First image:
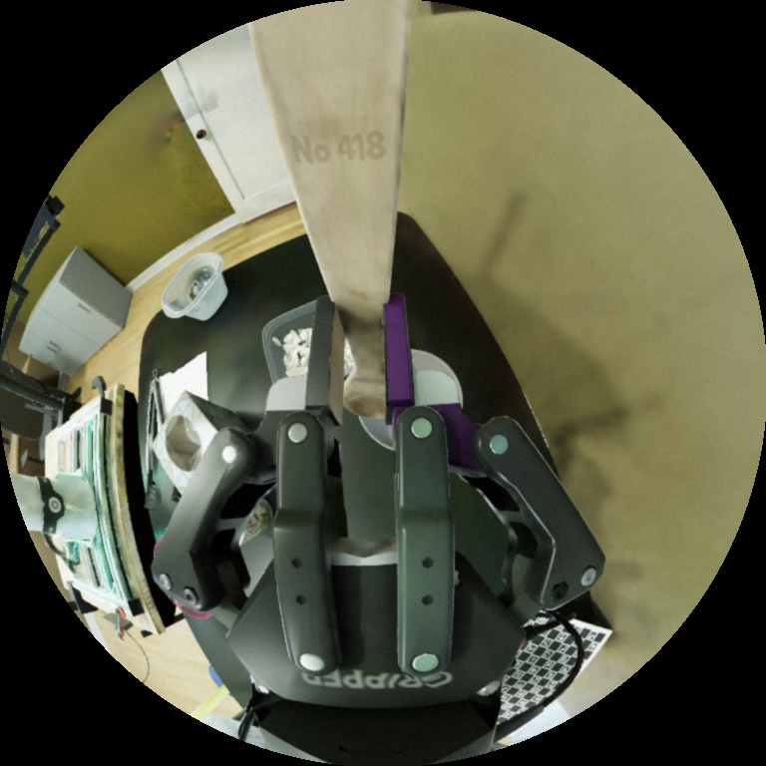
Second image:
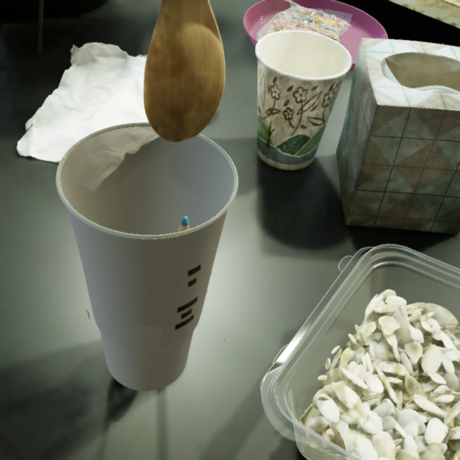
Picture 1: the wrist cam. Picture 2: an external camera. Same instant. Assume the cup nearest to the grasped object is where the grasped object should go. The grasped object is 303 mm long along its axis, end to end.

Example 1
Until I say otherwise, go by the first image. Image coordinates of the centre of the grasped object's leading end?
(374, 414)
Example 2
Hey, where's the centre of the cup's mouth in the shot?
(409, 398)
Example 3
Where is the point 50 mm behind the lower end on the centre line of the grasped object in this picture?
(372, 401)
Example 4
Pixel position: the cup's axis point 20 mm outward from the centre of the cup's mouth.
(410, 391)
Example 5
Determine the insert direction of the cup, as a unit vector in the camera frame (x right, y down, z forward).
[0.07, 0.32, 0.95]
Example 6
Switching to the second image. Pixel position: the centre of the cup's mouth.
(148, 173)
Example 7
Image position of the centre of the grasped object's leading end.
(184, 138)
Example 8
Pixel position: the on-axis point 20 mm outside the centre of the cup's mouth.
(148, 144)
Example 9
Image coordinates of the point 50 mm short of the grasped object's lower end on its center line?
(181, 62)
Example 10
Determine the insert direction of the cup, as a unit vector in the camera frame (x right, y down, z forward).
[-0.09, 0.72, 0.69]
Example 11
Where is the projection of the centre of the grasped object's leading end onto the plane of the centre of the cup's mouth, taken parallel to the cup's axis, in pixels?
(183, 142)
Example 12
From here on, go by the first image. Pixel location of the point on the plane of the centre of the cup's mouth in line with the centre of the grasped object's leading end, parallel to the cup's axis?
(374, 415)
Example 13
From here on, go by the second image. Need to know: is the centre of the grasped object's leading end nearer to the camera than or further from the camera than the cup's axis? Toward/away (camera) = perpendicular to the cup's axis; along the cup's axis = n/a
Further
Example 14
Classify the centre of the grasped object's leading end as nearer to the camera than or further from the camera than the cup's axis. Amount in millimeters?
Further, 30 mm
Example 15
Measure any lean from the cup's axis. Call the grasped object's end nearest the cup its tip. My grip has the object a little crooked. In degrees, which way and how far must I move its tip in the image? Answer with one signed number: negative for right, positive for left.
4°
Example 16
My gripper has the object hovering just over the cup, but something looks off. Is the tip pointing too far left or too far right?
Too far right.
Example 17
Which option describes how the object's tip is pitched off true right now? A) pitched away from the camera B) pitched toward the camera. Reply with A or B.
A
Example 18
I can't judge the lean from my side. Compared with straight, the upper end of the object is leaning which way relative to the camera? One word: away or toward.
toward
